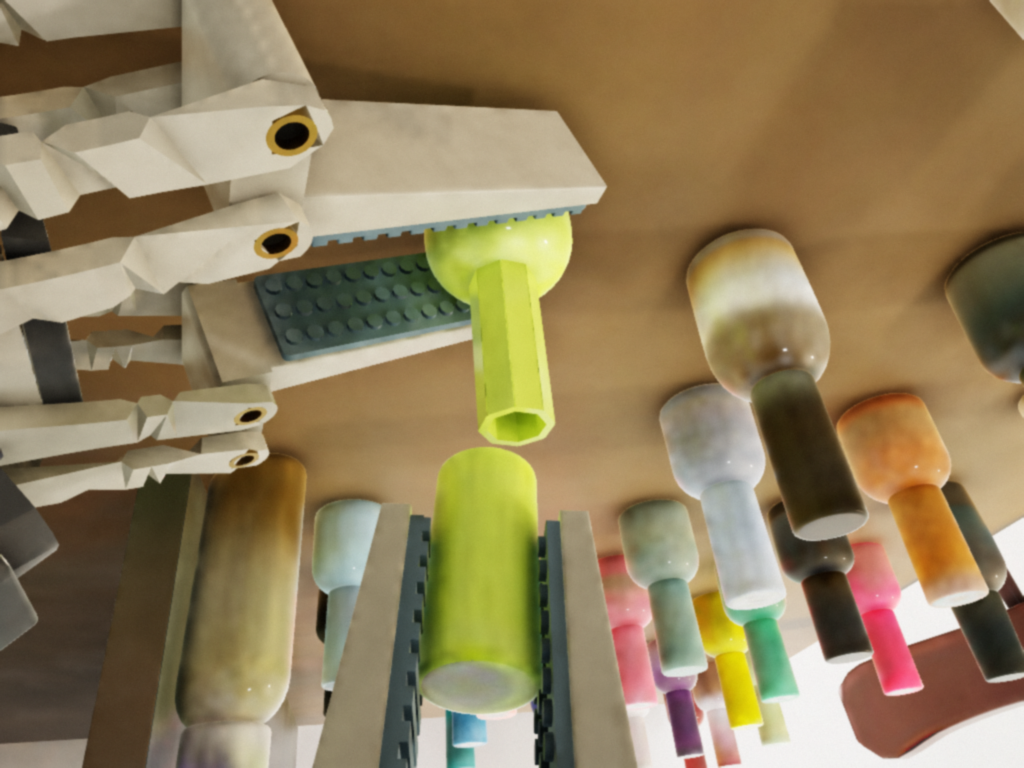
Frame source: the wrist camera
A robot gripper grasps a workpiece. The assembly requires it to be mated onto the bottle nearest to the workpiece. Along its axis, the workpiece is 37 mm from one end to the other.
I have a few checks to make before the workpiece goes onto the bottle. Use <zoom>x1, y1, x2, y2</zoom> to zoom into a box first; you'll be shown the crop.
<zoom>260, 290, 710, 740</zoom>
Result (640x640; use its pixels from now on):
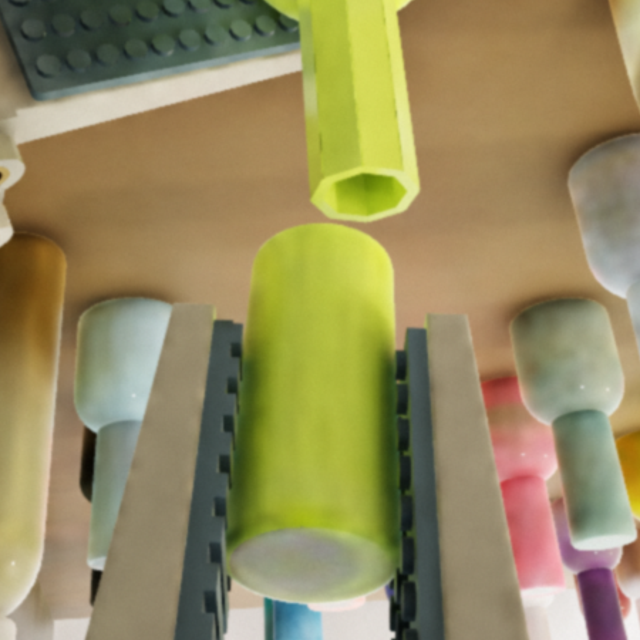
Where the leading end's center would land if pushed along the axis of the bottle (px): (319,225)
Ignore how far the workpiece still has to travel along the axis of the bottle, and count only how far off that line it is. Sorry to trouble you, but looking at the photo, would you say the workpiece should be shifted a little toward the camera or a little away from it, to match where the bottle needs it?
toward
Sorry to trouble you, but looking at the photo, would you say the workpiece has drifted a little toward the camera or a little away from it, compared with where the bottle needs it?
away
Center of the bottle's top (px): (365,195)
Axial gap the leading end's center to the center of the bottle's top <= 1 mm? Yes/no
No
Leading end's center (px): (322,267)
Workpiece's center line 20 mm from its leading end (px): (317,412)
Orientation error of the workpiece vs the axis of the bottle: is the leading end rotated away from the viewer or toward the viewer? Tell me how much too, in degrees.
13° away
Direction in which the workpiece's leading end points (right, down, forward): [0.01, -0.67, 0.74]
